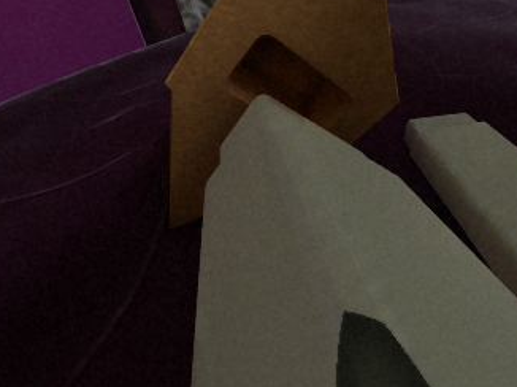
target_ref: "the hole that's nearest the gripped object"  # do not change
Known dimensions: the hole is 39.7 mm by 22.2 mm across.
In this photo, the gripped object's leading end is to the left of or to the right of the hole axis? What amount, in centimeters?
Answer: 0.2 cm left

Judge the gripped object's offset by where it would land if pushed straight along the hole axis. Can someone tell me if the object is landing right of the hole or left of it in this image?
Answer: It's landing left of it.

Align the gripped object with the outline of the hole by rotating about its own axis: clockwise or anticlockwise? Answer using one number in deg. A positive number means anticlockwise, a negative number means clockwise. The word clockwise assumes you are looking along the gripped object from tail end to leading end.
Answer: 0

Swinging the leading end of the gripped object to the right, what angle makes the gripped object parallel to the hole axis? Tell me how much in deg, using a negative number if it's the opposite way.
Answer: 9

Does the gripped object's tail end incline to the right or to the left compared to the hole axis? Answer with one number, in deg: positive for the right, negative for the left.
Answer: 9

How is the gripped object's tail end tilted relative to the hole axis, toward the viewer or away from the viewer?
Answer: toward

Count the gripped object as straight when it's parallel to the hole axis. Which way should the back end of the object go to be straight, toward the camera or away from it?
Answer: Away from the camera, by 6°.

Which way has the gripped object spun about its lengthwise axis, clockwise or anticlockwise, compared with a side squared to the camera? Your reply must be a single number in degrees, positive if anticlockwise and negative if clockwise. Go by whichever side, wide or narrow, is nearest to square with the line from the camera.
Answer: 30

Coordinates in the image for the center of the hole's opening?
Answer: [292, 94]

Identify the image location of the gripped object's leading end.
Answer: [299, 153]

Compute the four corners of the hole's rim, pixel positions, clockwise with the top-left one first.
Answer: [263, 28], [358, 100], [314, 142], [219, 87]

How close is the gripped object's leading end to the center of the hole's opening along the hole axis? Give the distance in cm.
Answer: 2.5 cm

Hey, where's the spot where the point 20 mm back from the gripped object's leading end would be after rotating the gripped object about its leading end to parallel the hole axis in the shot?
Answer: [319, 241]

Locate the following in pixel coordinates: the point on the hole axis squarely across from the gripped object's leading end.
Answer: [308, 150]

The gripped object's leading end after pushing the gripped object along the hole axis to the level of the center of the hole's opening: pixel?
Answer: [286, 97]
